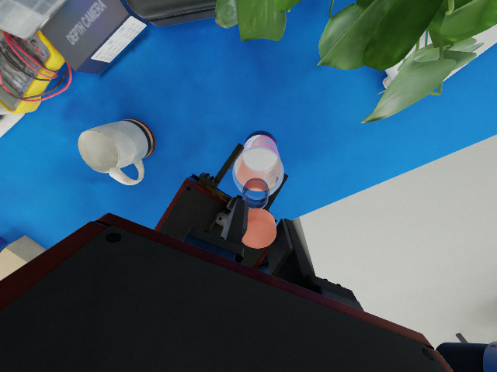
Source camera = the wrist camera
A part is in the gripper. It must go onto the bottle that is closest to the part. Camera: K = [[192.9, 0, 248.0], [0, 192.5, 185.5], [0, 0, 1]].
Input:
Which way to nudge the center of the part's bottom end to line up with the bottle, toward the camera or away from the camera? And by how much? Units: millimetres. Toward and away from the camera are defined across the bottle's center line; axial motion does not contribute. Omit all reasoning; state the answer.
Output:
toward, 4.6 mm
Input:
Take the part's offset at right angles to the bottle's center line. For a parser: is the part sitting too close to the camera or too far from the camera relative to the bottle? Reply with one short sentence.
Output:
It is too far from the camera.
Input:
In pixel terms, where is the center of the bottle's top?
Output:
x=255, y=198
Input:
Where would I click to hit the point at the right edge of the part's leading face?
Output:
x=275, y=224
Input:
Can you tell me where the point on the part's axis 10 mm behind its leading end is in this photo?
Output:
x=257, y=230
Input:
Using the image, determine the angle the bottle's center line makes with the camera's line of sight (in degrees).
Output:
29°
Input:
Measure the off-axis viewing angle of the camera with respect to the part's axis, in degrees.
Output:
34°
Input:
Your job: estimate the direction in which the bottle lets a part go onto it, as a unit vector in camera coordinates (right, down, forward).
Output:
[0.08, -0.42, 0.90]
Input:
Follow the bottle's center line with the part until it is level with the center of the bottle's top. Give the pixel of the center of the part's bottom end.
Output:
x=258, y=203
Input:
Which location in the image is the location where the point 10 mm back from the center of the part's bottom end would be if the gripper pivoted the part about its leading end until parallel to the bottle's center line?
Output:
x=256, y=230
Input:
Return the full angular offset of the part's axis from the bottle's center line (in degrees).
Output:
2°
